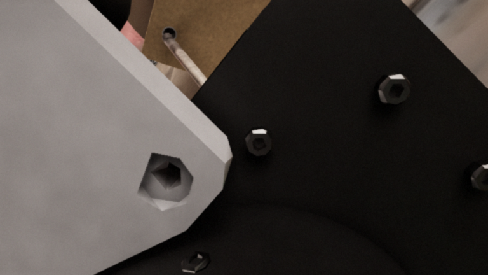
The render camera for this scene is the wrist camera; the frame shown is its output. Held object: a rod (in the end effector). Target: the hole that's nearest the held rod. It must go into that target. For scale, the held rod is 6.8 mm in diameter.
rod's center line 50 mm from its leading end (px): [199, 78]
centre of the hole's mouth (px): [169, 33]
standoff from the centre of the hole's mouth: 3.0 mm

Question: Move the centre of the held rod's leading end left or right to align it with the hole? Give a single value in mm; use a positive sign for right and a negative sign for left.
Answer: 1.6
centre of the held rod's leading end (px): [166, 37]
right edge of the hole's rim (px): [175, 35]
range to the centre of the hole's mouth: 22.3 cm
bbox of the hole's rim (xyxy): [163, 27, 175, 39]
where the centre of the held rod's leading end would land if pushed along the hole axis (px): [166, 36]

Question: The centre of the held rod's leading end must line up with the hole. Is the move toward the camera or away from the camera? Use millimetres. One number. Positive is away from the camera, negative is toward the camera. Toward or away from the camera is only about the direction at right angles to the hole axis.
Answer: -2.0

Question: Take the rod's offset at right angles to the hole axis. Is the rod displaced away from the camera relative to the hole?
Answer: Yes
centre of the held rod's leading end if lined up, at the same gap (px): [169, 35]

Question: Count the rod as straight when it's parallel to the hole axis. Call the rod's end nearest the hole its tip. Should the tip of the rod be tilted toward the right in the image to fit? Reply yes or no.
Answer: yes

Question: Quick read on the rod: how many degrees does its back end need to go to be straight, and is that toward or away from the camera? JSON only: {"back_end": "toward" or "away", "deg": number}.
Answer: {"back_end": "toward", "deg": 6}

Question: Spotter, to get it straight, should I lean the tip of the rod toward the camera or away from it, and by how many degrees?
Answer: Away from the camera, 6°
